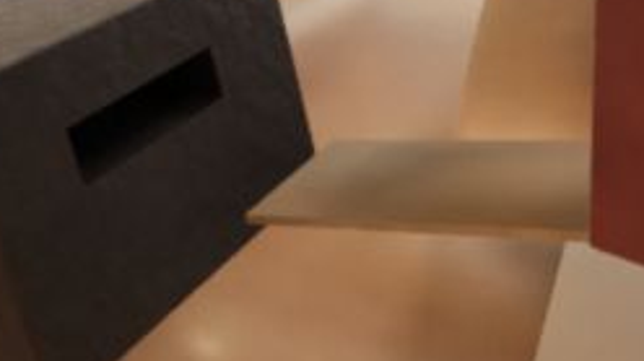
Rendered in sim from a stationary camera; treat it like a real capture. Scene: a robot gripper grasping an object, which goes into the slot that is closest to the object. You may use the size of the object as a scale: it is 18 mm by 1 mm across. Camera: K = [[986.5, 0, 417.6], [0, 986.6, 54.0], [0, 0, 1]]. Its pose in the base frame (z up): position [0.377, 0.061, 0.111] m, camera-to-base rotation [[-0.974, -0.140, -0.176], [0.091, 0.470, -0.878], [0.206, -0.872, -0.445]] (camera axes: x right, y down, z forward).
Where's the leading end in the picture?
[293, 178]
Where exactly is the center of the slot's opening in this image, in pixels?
[152, 111]
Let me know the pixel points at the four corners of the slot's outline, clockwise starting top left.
[66, 129], [209, 46], [222, 96], [84, 187]
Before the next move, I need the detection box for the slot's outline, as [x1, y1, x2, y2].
[66, 46, 222, 187]
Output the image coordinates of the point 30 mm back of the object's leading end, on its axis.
[561, 185]
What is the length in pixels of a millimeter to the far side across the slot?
6.5
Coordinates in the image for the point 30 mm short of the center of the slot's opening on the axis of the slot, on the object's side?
[401, 108]
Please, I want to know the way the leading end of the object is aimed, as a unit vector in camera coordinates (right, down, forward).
[-0.89, 0.03, 0.46]
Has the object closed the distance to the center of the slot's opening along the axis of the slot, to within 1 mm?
no
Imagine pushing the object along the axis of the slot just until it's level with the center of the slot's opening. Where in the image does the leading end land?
[198, 176]
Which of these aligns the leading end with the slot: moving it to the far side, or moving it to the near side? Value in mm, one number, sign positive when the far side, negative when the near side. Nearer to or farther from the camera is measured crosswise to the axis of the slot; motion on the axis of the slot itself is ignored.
-8
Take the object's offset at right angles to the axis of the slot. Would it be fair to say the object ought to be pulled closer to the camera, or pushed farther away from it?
pulled
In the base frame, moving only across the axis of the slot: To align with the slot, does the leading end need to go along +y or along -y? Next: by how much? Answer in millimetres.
+y, 2 mm
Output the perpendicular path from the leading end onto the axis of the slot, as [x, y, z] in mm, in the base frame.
[5.6, 1.6, 8.8]
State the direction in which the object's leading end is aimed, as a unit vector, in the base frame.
[0.78, -0.47, -0.42]
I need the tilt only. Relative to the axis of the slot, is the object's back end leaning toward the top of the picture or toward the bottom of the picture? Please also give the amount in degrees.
down, 0.1°
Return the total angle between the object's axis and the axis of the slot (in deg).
0.3°
